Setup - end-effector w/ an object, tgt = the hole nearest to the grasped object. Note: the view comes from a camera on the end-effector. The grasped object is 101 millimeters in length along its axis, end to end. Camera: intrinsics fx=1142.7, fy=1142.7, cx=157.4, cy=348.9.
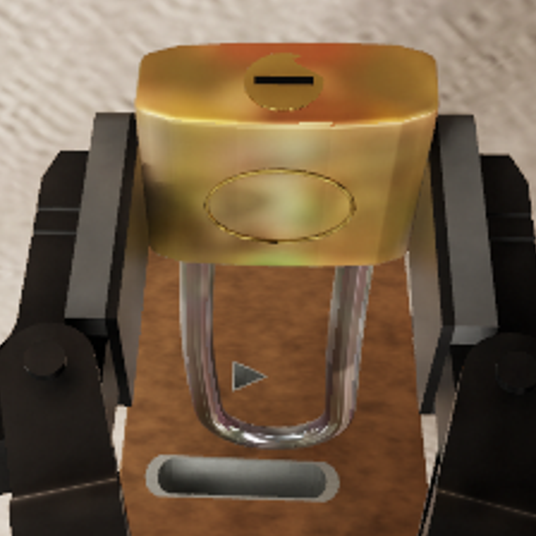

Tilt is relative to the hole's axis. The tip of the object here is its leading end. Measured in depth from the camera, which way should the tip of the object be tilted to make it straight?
Toward the camera
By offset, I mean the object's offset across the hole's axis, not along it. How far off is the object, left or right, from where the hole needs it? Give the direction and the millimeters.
6.4 mm right
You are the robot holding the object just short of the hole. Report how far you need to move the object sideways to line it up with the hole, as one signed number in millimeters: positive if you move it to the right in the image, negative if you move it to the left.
-6.4 mm
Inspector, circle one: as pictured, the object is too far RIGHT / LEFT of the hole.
Right
